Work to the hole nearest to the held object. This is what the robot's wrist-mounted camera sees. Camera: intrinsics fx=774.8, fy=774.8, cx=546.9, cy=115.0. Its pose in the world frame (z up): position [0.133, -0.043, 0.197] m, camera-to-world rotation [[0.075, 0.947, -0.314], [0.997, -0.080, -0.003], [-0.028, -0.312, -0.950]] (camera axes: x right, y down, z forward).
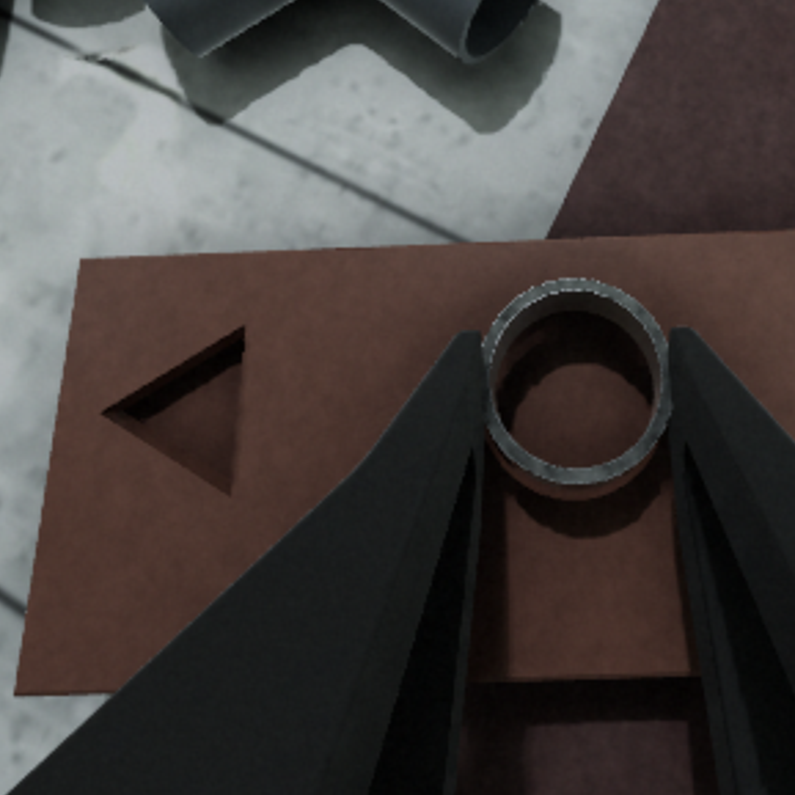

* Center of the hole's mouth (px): [572, 395]
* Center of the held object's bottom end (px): [574, 389]
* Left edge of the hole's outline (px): [478, 395]
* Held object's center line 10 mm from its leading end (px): [575, 376]
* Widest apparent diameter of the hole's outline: 202 px
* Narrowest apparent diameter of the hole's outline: 189 px
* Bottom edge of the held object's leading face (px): [575, 489]
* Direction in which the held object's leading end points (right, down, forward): [0.02, 0.49, 0.87]
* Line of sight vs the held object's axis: 9.9 degrees
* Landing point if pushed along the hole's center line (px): [574, 388]
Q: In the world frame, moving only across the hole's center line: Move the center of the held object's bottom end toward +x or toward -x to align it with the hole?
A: +x
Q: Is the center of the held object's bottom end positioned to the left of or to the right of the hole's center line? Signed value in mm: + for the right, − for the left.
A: 0.3
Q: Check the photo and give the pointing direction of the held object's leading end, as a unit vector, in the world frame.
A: [0.19, -0.02, -0.98]
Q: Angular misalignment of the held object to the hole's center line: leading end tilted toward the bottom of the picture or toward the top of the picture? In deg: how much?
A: Down, 11.1 degrees
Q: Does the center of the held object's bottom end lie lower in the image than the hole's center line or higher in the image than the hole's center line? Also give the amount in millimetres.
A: Higher, 1.0 mm
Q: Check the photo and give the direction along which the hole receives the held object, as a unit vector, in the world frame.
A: [0.00, 0.00, -1.00]
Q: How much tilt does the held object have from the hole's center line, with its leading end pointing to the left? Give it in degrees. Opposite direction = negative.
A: 0.3
